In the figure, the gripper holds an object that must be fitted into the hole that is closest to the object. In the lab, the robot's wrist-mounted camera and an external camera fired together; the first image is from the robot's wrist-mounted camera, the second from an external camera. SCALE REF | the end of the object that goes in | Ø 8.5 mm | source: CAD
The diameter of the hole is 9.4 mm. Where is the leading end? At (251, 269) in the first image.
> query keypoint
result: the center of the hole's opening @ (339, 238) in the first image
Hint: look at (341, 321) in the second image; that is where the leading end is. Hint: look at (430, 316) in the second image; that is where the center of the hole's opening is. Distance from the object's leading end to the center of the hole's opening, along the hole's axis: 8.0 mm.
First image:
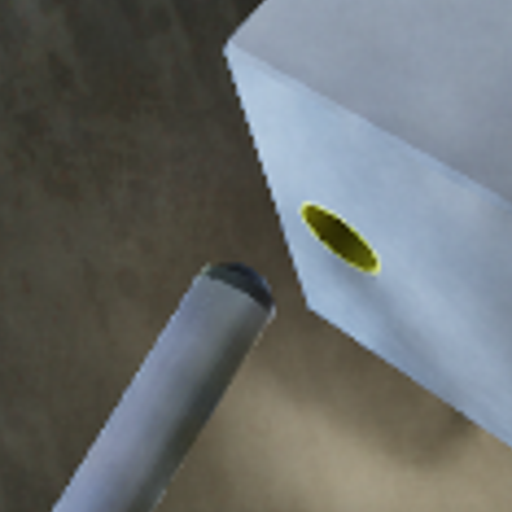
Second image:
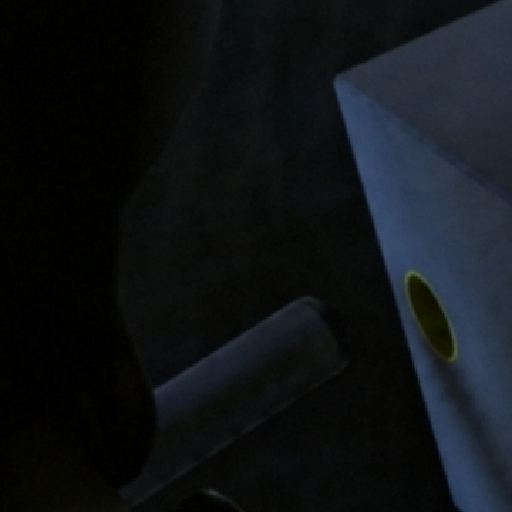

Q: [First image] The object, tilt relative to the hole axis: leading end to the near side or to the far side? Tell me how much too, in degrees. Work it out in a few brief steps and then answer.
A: If it were straight, the object would be seen about 77° from end-on
It's seen about 72° from end-on
Its rear end leans 77 - 72 = 5° to the near side, so its leading end points to the far side
So: far side, 5°
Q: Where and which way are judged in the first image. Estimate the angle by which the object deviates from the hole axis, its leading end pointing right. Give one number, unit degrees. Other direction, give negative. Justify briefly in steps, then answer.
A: Leading end at (251, 269)
20 mm back along its center line: (148, 437)
If it were straight, that would be at (115, 415)
The difference has a component of 39.1 px right
At about 9.99 px/mm, that's 39.1 / 9.99 = 3.9 mm
Its rear end leans asin(3.9 / 20) = 11° that way, so its leading end points left
So: -11
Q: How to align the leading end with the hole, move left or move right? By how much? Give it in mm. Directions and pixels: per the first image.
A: right, 4.3 mm
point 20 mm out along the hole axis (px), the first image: (201, 386)
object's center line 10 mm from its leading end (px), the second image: (266, 369)
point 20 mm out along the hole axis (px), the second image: (259, 399)
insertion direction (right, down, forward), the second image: [0.86, -0.42, 0.31]
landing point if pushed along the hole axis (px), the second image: (409, 288)
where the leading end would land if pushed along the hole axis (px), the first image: (306, 210)
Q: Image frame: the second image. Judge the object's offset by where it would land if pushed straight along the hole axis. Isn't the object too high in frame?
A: Yes
